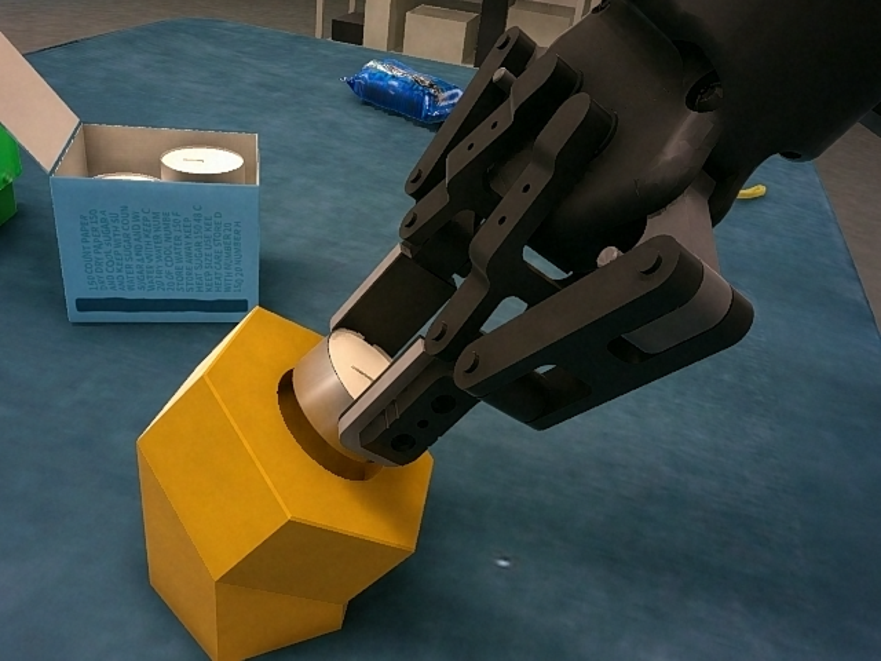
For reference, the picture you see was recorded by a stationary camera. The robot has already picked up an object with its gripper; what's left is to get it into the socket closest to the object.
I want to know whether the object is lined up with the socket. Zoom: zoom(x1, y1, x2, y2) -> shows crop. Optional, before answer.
zoom(200, 300, 410, 510)
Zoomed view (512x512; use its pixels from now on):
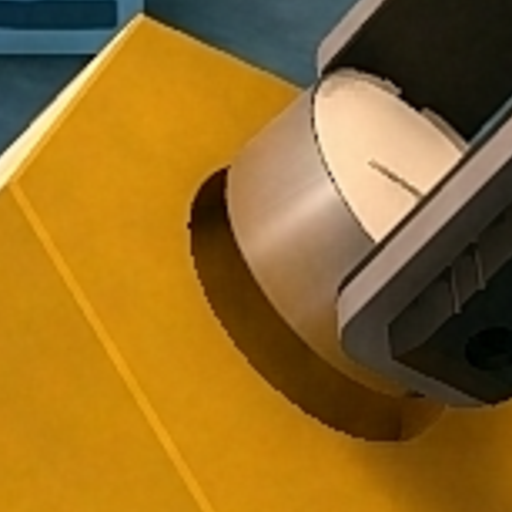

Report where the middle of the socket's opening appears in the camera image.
[324, 297]

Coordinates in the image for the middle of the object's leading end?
[342, 267]

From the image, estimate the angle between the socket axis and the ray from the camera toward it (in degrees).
57

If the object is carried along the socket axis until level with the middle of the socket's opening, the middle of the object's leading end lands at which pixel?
[326, 281]

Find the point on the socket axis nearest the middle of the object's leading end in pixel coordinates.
[341, 283]

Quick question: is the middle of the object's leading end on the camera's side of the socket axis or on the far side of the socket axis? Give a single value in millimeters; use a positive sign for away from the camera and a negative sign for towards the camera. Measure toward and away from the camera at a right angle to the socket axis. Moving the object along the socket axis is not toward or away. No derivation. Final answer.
2.7

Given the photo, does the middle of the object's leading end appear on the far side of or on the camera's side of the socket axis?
far side

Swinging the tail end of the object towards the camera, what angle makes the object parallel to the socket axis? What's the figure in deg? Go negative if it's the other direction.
4

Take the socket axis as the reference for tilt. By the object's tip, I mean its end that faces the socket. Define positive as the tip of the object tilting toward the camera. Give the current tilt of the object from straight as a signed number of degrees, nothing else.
4

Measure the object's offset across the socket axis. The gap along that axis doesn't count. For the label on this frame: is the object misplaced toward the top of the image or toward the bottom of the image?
Top

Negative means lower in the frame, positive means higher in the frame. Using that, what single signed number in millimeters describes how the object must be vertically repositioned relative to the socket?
-1.3 mm
